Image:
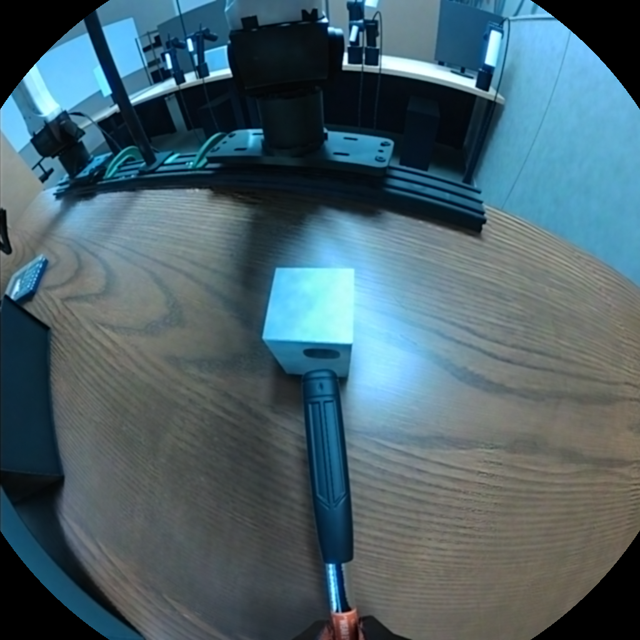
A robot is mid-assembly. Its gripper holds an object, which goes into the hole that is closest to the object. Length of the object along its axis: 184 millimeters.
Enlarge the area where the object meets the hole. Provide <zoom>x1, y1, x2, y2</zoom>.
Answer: <zoom>200, 300, 430, 530</zoom>
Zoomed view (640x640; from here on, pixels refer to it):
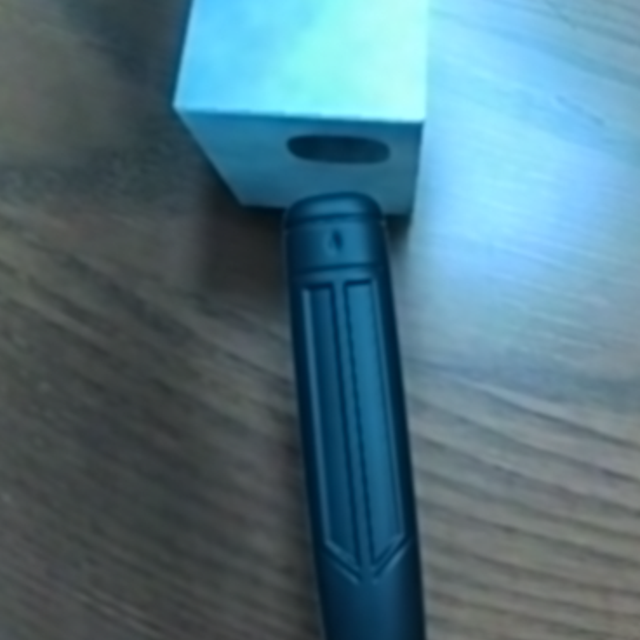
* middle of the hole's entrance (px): [338, 150]
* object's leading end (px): [331, 198]
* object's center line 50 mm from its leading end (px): [363, 520]
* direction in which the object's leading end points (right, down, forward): [-0.09, -0.83, 0.55]
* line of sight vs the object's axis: 68 degrees
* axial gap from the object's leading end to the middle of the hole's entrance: 12.2 mm
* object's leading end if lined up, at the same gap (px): [333, 216]
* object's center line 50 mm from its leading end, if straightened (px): [304, 516]
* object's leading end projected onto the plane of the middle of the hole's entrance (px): [337, 127]

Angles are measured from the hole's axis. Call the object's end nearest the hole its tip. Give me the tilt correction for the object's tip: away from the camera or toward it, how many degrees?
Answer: Toward the camera, 7°

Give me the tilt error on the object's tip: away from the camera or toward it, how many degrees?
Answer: Away from the camera, 7°

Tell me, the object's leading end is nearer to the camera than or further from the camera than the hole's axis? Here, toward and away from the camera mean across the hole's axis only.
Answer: nearer

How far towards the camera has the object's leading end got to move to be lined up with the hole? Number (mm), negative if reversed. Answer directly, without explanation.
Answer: -11.3

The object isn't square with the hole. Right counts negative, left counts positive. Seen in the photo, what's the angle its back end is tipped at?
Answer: -9°
